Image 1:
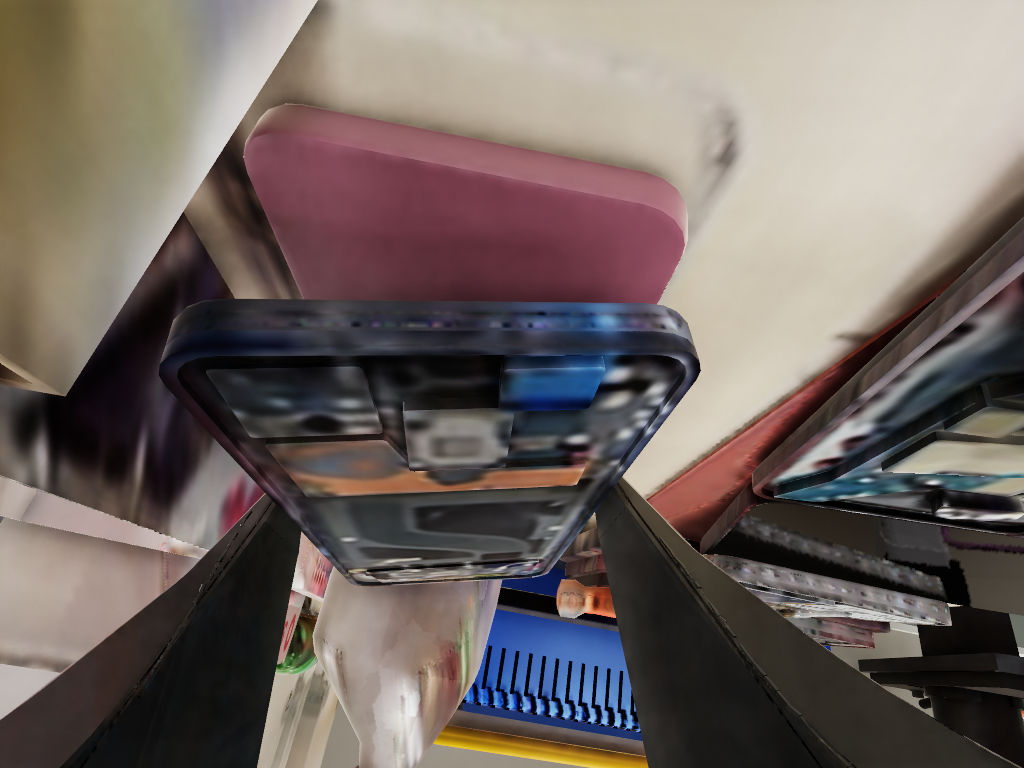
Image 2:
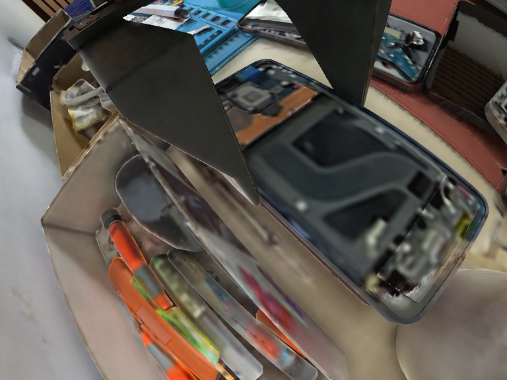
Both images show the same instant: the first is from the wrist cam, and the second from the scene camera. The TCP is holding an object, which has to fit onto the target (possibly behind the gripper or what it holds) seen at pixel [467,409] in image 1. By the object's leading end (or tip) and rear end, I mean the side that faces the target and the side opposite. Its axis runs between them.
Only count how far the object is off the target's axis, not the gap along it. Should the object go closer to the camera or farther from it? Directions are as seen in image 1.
Closer
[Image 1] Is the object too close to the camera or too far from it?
Too far
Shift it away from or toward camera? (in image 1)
Toward
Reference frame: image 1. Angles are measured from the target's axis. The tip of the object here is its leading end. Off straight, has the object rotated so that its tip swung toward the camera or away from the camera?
Away from the camera
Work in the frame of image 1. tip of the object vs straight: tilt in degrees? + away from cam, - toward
+5°
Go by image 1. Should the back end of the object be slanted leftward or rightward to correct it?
It should be slanted leftward.
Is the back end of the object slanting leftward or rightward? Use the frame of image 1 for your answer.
It slants rightward.
